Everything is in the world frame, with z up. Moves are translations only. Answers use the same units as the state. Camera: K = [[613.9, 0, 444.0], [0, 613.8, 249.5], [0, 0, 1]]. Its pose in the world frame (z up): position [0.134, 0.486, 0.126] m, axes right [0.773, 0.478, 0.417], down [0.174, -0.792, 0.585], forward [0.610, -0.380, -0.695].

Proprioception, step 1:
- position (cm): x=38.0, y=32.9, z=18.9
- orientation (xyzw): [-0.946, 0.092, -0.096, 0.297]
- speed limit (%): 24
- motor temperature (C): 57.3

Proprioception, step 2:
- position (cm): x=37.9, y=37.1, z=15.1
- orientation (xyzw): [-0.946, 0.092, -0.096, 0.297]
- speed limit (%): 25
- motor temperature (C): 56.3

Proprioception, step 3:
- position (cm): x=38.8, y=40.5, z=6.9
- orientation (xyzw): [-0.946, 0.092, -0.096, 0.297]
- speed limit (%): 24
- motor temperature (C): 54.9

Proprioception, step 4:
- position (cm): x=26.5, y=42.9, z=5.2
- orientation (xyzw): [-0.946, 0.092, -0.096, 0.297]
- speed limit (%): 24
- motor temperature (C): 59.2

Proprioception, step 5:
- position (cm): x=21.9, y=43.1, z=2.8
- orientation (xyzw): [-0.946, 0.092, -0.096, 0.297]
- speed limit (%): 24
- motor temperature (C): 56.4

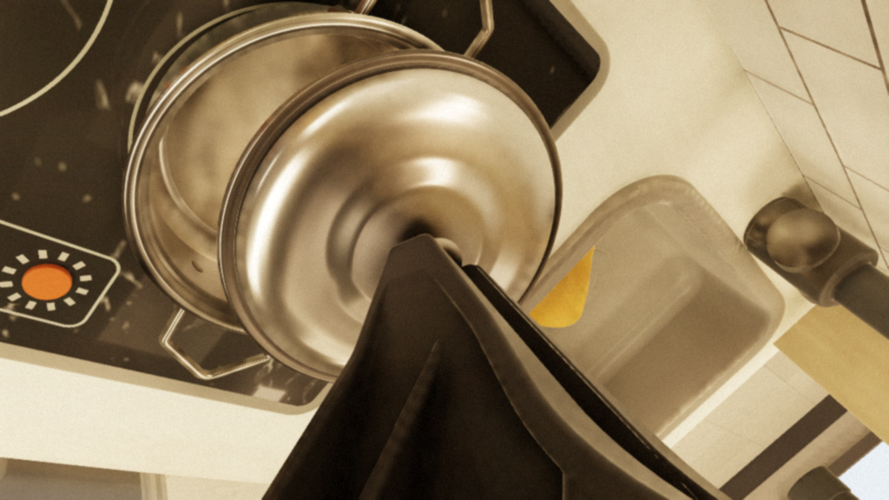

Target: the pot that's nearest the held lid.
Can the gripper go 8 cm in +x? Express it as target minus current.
x=8.0, y=0.0, z=0.0

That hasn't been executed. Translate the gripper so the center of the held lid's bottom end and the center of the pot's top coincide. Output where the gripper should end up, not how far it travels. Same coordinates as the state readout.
x=20.7, y=42.4, z=0.6

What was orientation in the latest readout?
[-0.946, 0.092, -0.096, 0.297]
